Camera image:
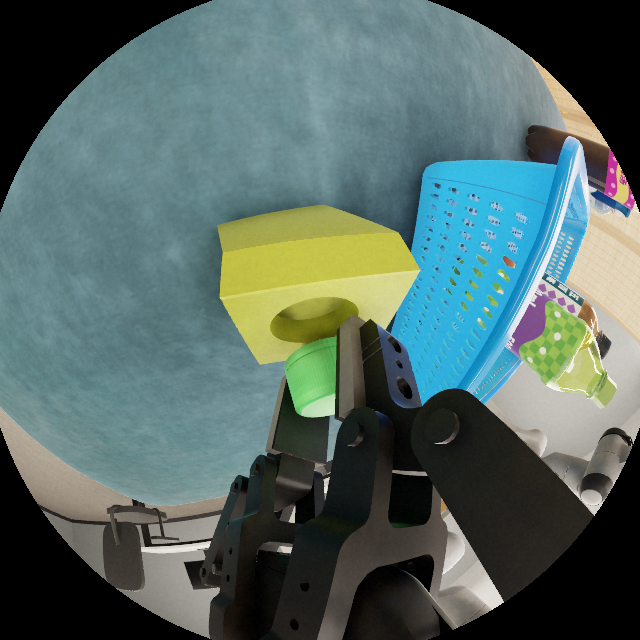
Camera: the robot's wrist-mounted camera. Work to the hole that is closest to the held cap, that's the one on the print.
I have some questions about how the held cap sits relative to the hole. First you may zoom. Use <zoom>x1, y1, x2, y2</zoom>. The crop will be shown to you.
<zoom>210, 280, 380, 450</zoom>
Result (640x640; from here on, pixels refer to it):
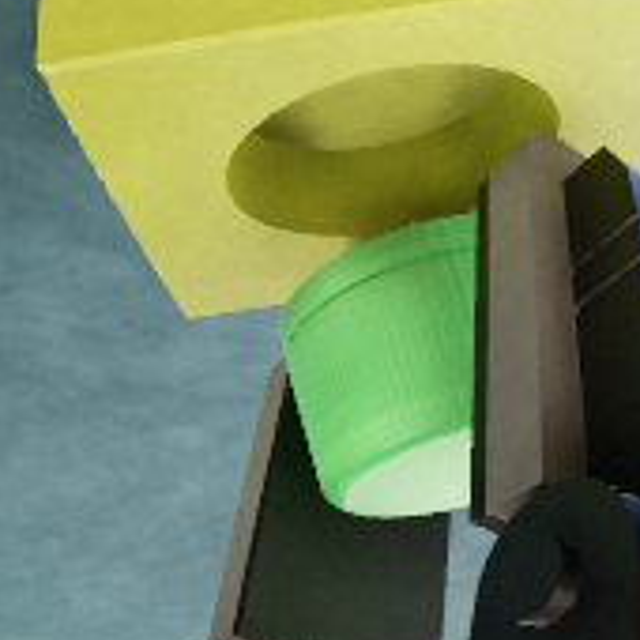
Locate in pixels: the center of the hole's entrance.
(395, 163)
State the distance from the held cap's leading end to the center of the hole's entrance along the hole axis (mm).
10.4
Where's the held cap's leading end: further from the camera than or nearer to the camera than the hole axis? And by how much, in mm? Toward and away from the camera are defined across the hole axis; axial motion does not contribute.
11.1 mm further
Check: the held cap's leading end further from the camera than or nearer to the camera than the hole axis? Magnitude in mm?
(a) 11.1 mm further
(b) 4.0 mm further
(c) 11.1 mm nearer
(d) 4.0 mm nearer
a
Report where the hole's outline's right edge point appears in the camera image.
(559, 126)
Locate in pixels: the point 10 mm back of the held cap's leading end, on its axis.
(456, 388)
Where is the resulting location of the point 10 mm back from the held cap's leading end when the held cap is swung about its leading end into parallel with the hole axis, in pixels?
(450, 394)
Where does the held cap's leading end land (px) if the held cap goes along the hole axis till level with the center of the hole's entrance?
(408, 209)
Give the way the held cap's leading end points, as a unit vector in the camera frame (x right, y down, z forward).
[-0.25, -0.76, 0.59]
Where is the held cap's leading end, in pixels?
(429, 300)
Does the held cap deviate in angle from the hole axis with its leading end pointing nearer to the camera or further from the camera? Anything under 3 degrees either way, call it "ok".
Further
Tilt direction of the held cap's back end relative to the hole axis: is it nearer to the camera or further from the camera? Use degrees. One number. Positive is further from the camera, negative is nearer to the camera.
-8.9
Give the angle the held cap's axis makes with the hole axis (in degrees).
9.6
